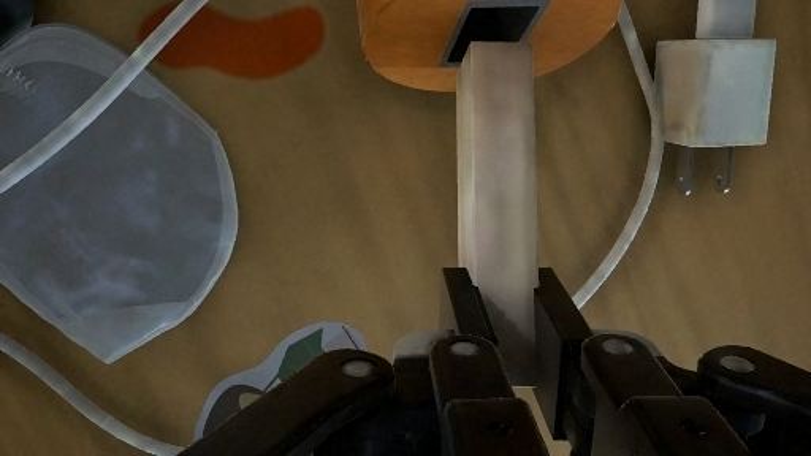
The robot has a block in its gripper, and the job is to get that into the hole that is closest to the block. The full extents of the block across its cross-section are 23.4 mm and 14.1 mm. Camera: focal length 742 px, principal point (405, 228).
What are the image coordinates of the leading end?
(492, 59)
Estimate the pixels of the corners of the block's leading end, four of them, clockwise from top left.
(470, 40), (533, 41), (511, 75), (455, 74)
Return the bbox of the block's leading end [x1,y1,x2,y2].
[455, 40, 533, 75]
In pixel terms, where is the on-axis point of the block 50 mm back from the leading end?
(496, 271)
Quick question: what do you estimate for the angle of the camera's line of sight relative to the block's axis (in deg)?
70.9°
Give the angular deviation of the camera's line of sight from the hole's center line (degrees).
62.5°
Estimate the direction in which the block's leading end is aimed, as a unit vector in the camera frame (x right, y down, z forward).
[-0.01, -0.99, 0.11]
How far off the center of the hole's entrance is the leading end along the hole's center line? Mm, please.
4 mm
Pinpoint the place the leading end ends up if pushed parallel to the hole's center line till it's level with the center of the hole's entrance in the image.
(489, 43)
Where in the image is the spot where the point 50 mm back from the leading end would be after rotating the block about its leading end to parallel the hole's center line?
(526, 265)
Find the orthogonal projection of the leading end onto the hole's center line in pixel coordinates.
(493, 52)
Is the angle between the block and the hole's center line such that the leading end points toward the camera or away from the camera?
Toward
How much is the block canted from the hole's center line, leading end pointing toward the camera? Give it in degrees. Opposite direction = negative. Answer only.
6.5
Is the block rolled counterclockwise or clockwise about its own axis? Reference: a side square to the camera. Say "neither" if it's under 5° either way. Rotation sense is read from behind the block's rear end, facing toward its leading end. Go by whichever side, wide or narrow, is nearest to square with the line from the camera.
Clockwise
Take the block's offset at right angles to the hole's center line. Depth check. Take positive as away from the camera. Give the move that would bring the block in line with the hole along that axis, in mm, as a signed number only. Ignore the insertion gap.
-3
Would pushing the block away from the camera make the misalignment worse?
Yes
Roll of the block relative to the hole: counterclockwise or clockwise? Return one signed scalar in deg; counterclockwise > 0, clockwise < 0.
6.0
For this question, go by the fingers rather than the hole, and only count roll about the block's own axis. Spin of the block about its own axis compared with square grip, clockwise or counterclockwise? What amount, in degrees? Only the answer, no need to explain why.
Clockwise, 0.7°
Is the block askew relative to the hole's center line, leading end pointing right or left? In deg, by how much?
Right, 7.9°
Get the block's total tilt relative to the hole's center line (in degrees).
10.2°
